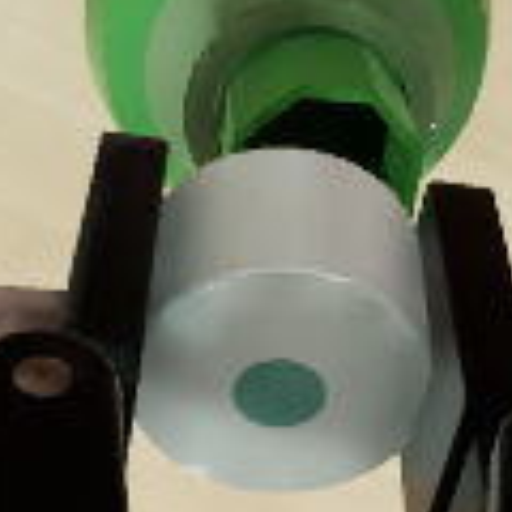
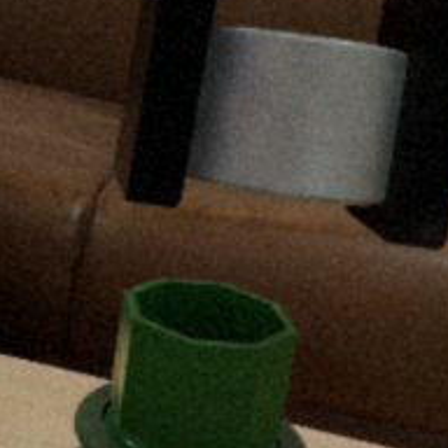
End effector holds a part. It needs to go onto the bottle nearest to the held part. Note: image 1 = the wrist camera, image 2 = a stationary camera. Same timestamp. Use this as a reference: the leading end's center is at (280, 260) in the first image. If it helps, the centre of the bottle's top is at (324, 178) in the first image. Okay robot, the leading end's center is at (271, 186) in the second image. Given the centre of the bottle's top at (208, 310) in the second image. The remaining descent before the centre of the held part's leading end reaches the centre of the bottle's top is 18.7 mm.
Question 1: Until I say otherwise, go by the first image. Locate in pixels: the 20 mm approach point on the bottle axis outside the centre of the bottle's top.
(343, 258)

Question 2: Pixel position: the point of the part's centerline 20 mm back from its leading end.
(279, 389)

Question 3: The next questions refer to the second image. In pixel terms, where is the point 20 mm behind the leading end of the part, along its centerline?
(294, 43)

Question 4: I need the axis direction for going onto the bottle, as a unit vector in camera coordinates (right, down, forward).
[-0.09, 0.96, 0.25]

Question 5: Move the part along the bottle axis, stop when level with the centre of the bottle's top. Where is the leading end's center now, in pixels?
(250, 310)

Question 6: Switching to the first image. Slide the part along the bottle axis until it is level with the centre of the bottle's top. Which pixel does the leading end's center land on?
(270, 185)

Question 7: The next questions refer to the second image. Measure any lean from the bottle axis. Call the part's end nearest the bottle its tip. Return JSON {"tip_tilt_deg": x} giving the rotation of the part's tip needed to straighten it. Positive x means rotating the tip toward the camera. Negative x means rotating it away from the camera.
{"tip_tilt_deg": -11}

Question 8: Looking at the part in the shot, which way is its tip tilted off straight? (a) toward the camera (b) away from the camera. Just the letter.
a

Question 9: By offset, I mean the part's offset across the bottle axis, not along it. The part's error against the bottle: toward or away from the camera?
Away

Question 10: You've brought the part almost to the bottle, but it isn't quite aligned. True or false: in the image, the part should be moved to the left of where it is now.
True

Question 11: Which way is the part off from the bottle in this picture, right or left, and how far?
Right, 6 mm

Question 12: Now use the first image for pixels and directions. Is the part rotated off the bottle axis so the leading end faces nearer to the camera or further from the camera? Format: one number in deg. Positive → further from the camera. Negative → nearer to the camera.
-9

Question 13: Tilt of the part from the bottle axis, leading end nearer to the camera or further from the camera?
nearer
